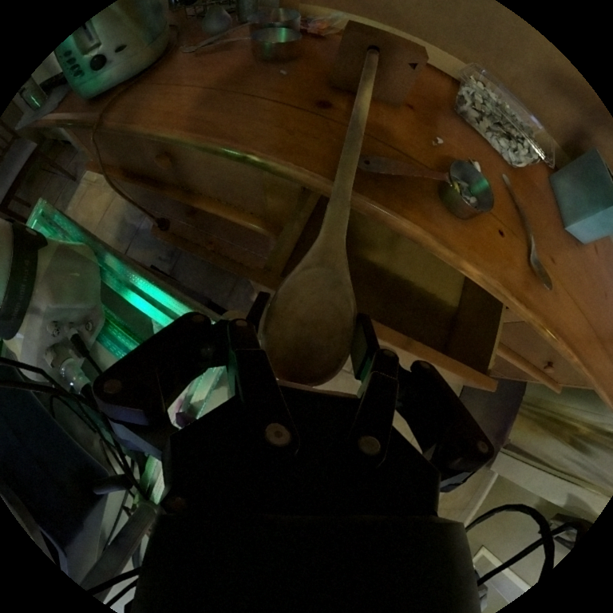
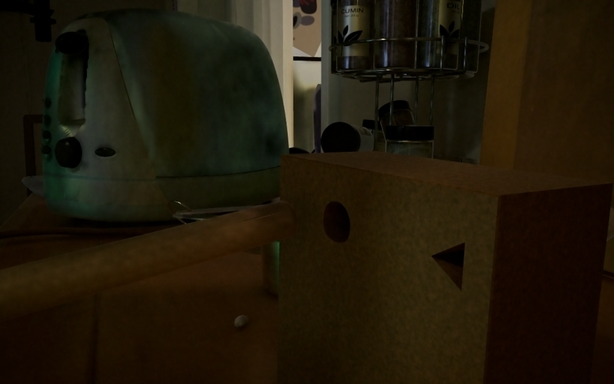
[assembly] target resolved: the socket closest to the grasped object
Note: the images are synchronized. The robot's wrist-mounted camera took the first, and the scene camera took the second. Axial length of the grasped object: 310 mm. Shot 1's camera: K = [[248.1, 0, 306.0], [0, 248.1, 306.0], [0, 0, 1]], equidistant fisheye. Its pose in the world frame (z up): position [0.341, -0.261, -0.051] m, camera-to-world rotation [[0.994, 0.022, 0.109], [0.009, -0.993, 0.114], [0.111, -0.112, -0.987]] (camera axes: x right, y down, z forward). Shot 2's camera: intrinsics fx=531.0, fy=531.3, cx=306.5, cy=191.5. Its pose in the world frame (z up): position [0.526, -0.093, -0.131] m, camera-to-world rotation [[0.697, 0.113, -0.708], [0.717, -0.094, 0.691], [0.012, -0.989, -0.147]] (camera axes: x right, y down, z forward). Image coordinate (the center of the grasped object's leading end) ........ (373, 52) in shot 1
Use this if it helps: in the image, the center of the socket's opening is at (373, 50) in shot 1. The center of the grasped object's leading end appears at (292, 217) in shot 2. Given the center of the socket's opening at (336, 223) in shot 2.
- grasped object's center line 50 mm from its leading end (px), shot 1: (368, 75)
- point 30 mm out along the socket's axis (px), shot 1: (372, 59)
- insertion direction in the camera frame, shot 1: [0.22, -0.97, 0.13]
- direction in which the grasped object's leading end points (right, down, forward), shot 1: [0.23, -0.97, 0.00]
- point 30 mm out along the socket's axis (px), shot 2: (244, 234)
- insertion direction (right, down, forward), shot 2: [0.85, -0.07, 0.53]
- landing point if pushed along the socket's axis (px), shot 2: (335, 213)
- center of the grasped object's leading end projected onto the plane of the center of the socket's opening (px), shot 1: (373, 48)

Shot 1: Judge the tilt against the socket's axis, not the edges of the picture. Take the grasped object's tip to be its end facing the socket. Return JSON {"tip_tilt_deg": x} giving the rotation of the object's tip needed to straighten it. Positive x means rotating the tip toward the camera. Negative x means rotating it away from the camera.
{"tip_tilt_deg": -8}

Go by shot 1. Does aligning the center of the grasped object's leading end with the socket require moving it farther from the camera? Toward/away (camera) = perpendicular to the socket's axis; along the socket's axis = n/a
yes

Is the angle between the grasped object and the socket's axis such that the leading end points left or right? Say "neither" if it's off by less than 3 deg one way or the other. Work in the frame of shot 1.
neither

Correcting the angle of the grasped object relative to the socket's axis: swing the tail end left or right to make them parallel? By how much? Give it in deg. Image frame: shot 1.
right, 1 deg

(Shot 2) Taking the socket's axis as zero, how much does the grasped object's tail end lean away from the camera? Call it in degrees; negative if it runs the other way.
2

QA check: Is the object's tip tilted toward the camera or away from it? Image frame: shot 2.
The tip is tilted 2° toward the camera.

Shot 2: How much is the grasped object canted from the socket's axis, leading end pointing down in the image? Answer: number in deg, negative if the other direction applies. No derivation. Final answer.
-7
